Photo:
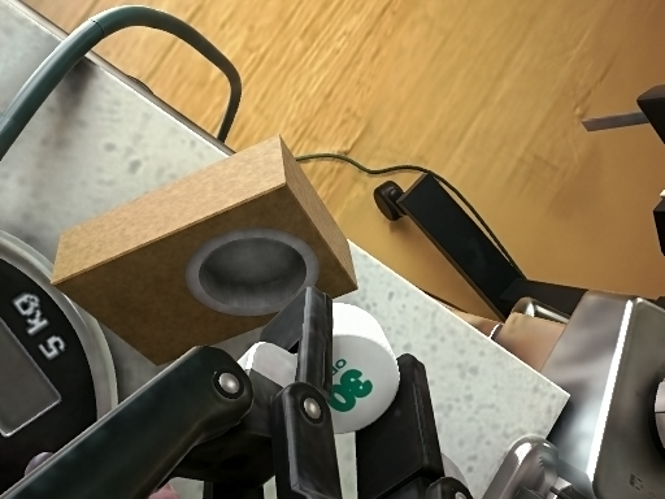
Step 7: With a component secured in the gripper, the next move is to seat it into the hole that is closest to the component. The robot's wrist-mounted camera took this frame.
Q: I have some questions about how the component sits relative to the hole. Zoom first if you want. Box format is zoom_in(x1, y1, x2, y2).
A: zoom_in(220, 120, 560, 460)
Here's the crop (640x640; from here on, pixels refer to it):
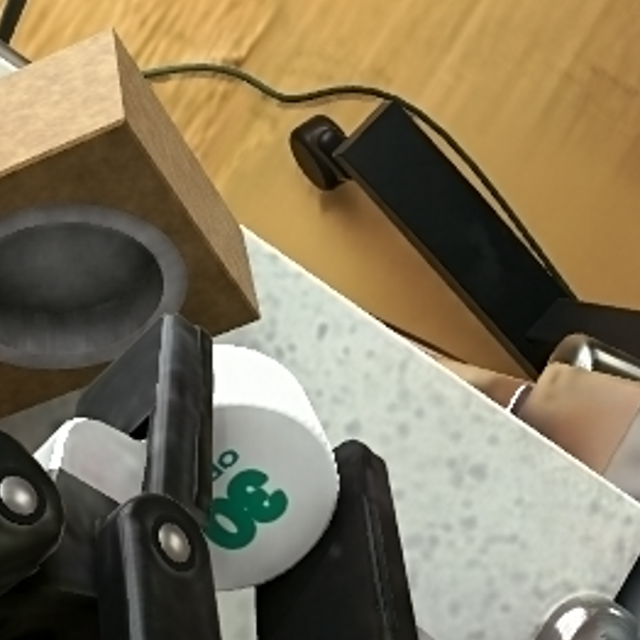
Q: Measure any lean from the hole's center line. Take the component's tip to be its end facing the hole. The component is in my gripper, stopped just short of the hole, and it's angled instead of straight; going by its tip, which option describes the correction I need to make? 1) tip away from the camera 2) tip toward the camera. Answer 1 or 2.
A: 2
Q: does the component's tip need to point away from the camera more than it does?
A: no
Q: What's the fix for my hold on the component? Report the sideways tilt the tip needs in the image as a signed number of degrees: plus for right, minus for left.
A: 3°
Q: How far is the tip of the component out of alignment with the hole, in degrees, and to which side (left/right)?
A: 3 degrees, left
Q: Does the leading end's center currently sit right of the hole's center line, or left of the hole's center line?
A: Right
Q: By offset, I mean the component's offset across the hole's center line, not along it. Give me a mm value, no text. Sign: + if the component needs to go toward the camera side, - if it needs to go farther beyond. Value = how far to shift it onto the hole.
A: -2
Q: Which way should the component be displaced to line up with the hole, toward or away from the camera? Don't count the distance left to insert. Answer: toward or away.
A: away
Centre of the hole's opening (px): (63, 292)
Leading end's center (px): (210, 439)
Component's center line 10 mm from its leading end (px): (222, 477)
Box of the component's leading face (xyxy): [105, 344, 312, 529]
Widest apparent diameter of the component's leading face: 210 px
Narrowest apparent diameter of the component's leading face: 180 px
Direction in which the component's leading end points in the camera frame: [-0.17, -0.36, 0.92]
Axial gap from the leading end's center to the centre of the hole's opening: 33 mm
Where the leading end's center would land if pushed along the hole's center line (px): (183, 269)
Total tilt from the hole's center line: 26°
